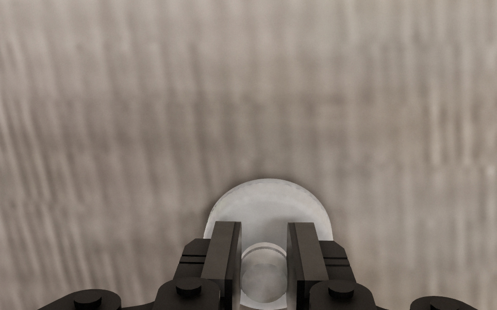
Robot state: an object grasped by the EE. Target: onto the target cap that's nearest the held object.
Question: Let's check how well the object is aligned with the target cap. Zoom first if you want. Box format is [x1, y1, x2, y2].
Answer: [150, 50, 410, 310]
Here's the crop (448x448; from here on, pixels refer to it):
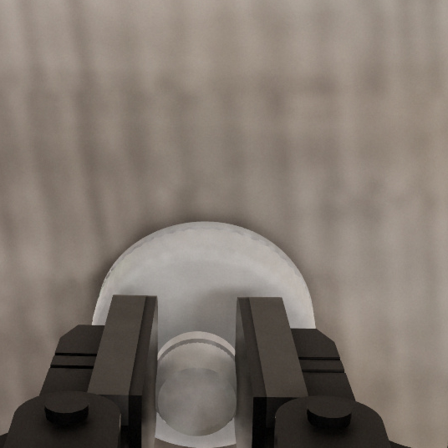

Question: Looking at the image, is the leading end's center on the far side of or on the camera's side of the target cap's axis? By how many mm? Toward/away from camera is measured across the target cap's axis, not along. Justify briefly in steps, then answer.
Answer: Leading end at [197, 370], target cap at [202, 354]
Gap along the axis ≈ 5.5 mm
Pushed straight on, it lands at [198, 353]
Its miss has a component of 0.6 px towards the camera
Scale that way ≈ 5.34 px/mm
Offset = 0.6 / 5.34 = 0.1 mm
Answer: Camera's side, 0.1 mm

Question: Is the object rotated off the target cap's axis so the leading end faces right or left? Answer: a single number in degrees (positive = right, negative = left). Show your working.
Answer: Leading end at [197, 370]
10 mm back along its center line: [196, 401]
If it were straight, that would be at [195, 403]
The difference has a component of 0.9 px right
At about 6.58 px/mm, that's 0.9 / 6.58 = 0.1 mm
Its back end leans asin(0.1 / 10) = 1° that way, so its leading end points left
Answer: -1

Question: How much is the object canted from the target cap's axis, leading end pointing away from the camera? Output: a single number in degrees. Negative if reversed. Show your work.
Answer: Leading end at [197, 370]
10 mm back along its center line: [196, 401]
If it were straight, that would be at [195, 403]
The difference has a component of 1.6 px towards the camera
At about 5.74 px/mm, that's 1.6 / 5.74 = 0.3 mm
Its back end leans asin(0.3 / 10) = 2° that way, so its leading end points away from the camera
Answer: 2
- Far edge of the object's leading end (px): [195, 409]
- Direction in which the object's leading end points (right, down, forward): [0.04, -0.30, 0.95]
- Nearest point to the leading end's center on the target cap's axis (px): [201, 371]
